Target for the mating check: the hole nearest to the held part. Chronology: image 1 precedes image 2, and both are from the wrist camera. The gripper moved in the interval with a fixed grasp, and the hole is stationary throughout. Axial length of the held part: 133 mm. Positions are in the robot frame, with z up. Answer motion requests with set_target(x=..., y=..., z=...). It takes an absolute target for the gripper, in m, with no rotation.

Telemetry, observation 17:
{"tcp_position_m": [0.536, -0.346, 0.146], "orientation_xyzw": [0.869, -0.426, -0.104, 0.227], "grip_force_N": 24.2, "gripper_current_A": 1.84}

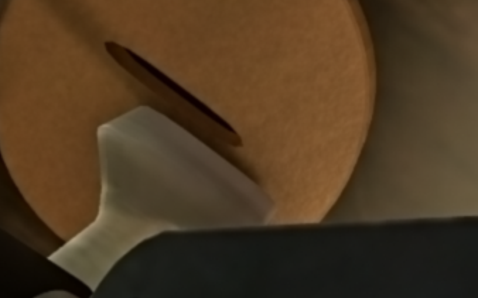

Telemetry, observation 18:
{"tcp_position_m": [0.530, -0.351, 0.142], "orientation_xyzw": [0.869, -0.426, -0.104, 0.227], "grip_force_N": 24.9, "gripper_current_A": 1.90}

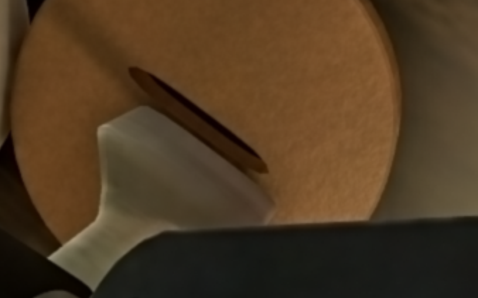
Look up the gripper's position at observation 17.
[0.536, -0.346, 0.146]

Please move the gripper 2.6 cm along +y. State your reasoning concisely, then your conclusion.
Now at [0.530, -0.351, 0.142]
Move by [0.000, 0.026, 0.000]
x: 0.530 + 0.000 = 0.530
y: -0.351 + 0.026 = -0.325
z: 0.142 + 0.000 = 0.142
Answer: set_target(x=0.530, y=-0.325, z=0.142)
